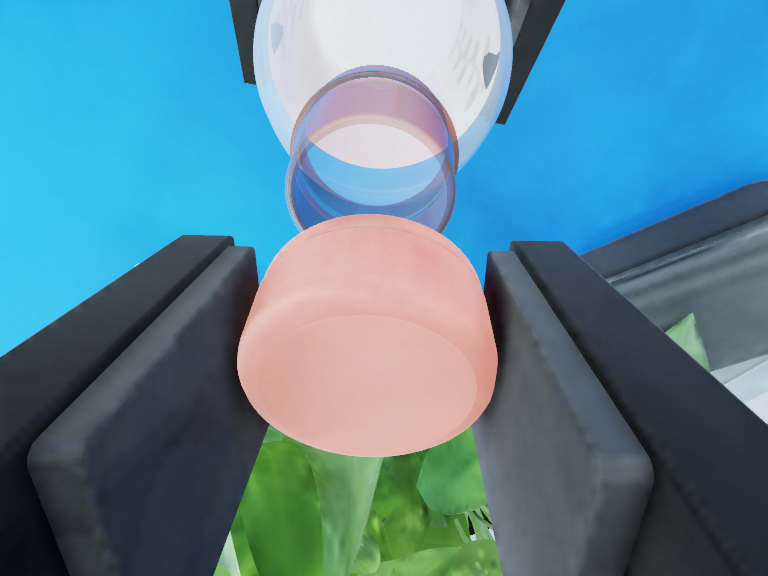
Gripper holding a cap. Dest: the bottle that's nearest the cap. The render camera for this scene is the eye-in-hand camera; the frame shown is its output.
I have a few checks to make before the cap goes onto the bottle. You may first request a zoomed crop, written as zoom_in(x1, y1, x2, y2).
zoom_in(200, 0, 620, 420)
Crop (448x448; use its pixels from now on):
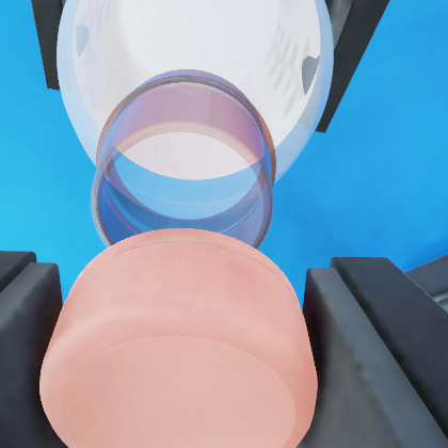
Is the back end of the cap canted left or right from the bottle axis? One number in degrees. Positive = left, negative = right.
0
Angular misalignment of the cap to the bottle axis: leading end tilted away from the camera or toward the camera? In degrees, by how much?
toward, 1 degree
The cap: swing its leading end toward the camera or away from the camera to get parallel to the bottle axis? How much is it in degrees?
away, 1 degree
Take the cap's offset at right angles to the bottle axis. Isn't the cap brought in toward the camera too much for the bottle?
No
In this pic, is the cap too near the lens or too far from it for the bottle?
Too far
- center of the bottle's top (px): (182, 212)
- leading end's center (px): (183, 326)
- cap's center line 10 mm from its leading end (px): (180, 385)
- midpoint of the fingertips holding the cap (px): (182, 361)
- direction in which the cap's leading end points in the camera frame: [0.02, -0.64, 0.77]
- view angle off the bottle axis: 28 degrees
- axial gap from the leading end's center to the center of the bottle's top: 13.4 mm
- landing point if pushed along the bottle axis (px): (188, 267)
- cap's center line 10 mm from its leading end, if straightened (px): (179, 383)
